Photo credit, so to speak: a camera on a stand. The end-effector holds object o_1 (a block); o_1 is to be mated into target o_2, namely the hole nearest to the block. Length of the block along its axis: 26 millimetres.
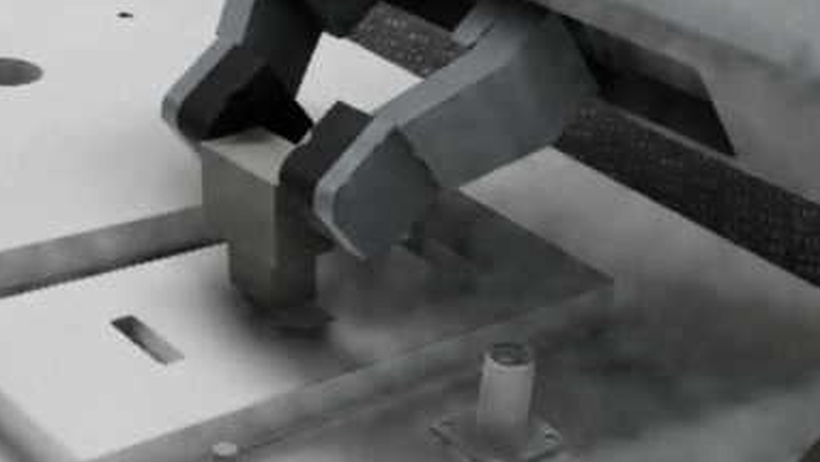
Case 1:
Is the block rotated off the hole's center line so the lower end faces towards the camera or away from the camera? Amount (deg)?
away, 1.2 deg
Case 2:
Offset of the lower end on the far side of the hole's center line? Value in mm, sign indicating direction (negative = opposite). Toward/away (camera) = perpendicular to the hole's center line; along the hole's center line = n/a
0.6
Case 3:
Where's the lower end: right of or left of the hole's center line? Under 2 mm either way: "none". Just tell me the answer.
left
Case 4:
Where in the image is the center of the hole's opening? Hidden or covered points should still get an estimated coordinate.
(283, 303)
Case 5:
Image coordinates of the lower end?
(269, 288)
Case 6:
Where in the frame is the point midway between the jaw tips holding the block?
(254, 192)
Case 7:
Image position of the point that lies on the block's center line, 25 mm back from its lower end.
(266, 159)
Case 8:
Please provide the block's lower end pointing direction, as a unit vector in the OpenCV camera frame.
[-0.09, 0.87, 0.49]
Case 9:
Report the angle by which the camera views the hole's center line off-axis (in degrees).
61.4 deg
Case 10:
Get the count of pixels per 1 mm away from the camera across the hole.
2.7
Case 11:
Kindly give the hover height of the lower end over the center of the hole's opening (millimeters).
2.5 mm
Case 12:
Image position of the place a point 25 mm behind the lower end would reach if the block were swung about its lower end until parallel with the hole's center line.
(278, 158)
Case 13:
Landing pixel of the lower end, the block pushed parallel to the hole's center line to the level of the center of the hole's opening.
(268, 300)
